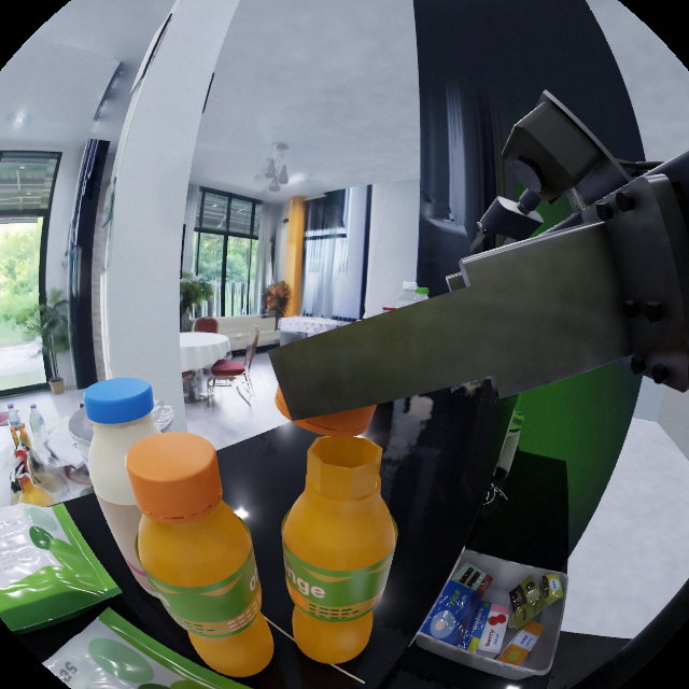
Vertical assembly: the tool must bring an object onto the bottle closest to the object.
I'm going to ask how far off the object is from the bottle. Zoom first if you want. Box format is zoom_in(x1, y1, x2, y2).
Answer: zoom_in(250, 330, 440, 520)
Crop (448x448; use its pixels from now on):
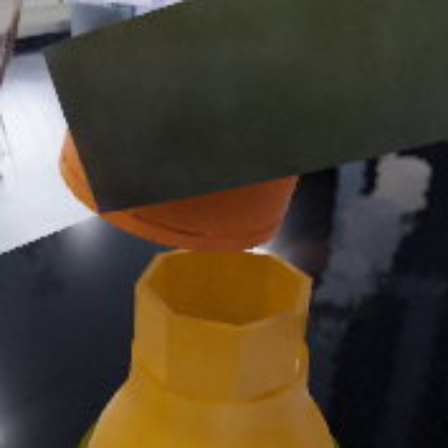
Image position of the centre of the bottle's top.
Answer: (225, 282)
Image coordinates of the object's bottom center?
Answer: (170, 189)
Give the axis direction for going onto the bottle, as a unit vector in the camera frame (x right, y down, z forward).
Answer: [-0.06, 0.98, 0.18]
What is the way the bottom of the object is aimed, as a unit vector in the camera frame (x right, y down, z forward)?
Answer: [-0.30, 0.93, 0.22]
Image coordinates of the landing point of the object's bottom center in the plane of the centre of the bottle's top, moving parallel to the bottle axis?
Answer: (166, 285)
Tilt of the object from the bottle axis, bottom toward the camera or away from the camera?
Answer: Away
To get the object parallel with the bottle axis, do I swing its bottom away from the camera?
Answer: No
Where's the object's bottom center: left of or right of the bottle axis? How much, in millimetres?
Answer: Left, 8.8 mm
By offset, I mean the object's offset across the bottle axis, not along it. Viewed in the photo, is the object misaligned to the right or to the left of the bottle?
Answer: Left
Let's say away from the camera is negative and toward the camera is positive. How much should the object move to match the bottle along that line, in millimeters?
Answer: -1.8 mm
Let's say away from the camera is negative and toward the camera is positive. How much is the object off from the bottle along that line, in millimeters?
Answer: +1.8 mm
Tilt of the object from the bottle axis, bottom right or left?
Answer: Left
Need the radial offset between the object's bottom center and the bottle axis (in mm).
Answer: 8.9 mm
